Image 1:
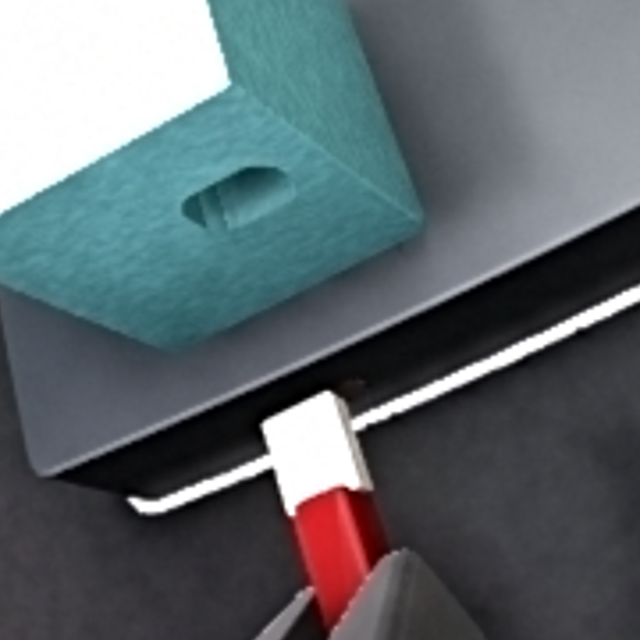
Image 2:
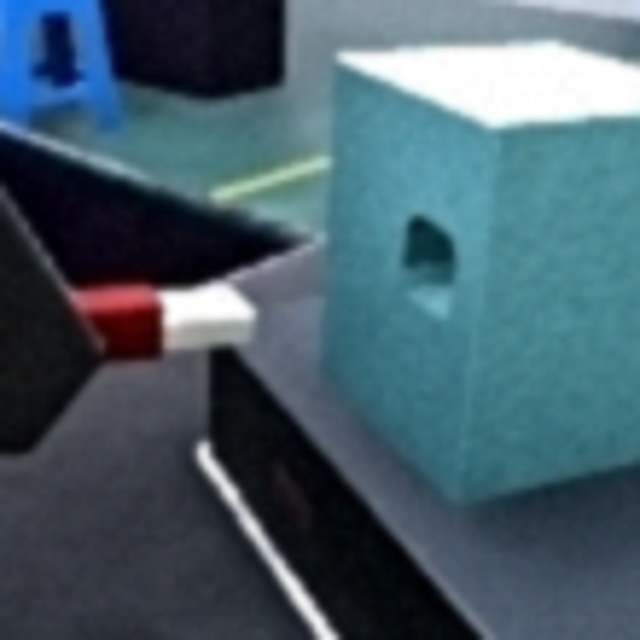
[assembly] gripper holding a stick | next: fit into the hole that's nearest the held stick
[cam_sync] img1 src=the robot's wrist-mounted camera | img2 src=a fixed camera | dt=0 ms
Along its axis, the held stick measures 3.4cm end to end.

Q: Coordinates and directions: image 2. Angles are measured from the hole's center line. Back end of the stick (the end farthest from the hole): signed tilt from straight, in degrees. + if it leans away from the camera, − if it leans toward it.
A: -3°

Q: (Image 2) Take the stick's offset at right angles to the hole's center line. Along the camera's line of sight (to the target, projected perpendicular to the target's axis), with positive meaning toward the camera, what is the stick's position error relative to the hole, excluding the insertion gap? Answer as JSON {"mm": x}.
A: {"mm": -3}

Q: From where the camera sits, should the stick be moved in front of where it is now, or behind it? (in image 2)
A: in front

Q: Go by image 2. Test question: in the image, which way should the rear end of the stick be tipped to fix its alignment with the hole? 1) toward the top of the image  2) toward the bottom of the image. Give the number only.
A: 2

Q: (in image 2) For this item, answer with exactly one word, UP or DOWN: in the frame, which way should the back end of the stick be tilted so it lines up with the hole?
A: DOWN

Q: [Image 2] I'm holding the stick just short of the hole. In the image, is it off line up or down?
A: down
